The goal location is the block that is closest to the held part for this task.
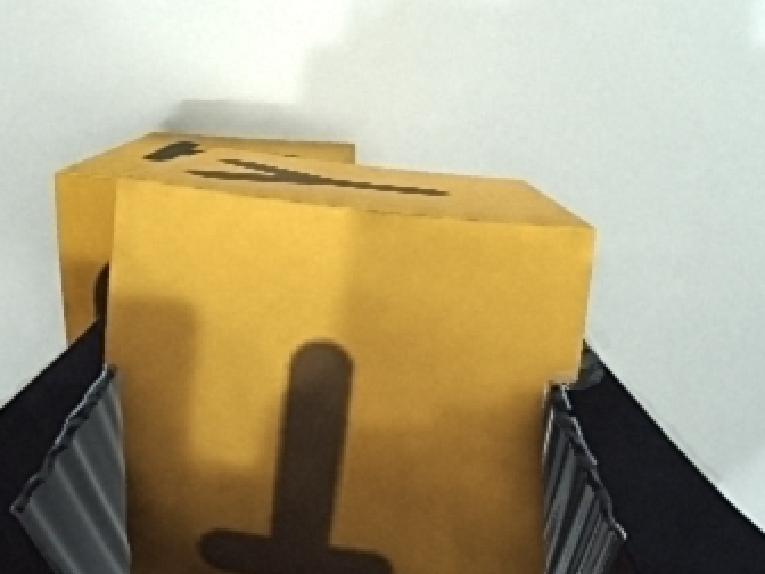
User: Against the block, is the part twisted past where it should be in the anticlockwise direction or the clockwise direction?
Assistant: clockwise
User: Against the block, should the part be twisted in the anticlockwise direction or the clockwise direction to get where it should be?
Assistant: anticlockwise
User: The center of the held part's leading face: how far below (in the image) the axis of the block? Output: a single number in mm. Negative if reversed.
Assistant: -6.8
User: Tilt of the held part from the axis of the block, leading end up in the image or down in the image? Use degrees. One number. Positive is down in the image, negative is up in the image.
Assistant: 7
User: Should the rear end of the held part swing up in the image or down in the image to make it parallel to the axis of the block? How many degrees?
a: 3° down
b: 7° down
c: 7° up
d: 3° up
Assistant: b
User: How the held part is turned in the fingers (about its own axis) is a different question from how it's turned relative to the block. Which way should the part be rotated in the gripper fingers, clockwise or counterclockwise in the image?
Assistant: Counterclockwise
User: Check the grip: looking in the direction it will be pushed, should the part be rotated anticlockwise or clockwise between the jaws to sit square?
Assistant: It should be rotated anticlockwise between the jaws.
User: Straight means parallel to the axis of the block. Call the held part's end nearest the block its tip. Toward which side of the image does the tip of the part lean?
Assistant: Left
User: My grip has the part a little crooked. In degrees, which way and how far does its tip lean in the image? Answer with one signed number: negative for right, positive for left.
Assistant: 6°
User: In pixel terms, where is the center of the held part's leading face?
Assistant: [355, 314]
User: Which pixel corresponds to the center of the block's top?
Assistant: [181, 313]
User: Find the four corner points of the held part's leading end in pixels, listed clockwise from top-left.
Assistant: [217, 146], [525, 179], [490, 461], [194, 428]
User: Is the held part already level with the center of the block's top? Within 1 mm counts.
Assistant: no
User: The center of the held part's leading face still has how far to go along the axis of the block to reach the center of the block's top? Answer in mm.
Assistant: 9.8 mm
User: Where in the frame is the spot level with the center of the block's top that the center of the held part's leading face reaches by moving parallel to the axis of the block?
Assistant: [363, 293]
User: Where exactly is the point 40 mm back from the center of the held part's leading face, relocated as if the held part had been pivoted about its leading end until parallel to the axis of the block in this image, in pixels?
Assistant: [304, 437]
